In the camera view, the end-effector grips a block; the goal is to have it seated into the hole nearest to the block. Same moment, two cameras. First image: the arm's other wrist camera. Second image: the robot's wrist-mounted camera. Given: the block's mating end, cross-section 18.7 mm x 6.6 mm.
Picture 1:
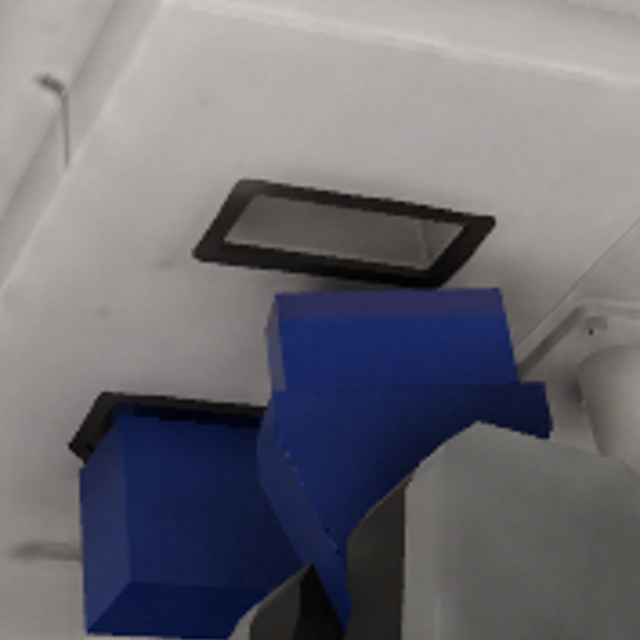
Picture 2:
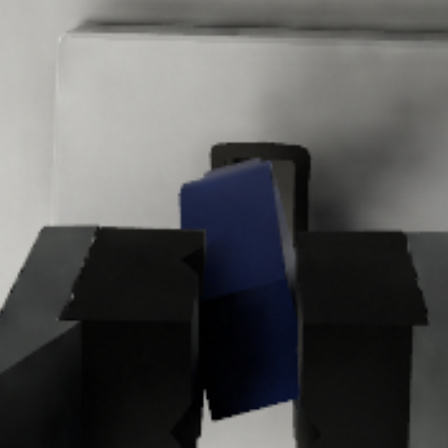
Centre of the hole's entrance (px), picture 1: (346, 238)
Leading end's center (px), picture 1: (381, 309)
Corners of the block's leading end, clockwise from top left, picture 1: (275, 293), (500, 287), (482, 325), (264, 330)
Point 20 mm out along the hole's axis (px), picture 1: (384, 460)
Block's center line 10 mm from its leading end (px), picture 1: (399, 425)
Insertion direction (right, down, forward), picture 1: [-0.11, -0.72, 0.69]
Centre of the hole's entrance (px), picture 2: (257, 245)
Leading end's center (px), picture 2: (253, 246)
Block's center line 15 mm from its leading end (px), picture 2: (251, 296)
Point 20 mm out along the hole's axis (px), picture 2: (243, 312)
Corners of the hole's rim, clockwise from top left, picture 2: (224, 157), (295, 160), (291, 334), (220, 331)
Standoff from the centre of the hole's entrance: 6.7 mm
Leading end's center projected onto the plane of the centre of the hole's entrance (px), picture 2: (257, 227)
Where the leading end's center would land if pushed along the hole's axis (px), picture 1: (369, 240)
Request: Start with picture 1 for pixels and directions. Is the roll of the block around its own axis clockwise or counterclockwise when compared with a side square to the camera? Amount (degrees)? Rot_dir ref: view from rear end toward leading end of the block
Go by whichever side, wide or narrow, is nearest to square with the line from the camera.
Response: Clockwise, 15°
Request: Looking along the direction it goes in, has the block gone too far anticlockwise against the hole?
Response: Yes
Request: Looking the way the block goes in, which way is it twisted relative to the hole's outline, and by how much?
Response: Counterclockwise, 16°
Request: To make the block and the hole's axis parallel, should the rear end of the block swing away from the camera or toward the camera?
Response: Toward
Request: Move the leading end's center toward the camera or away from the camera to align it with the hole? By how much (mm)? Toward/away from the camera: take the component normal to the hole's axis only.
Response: Toward, 1.0 mm
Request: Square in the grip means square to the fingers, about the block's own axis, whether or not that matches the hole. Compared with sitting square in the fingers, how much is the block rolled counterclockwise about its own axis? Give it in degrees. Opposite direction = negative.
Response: 16
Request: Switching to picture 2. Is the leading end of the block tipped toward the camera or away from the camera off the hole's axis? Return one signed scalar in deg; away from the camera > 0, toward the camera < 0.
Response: 1
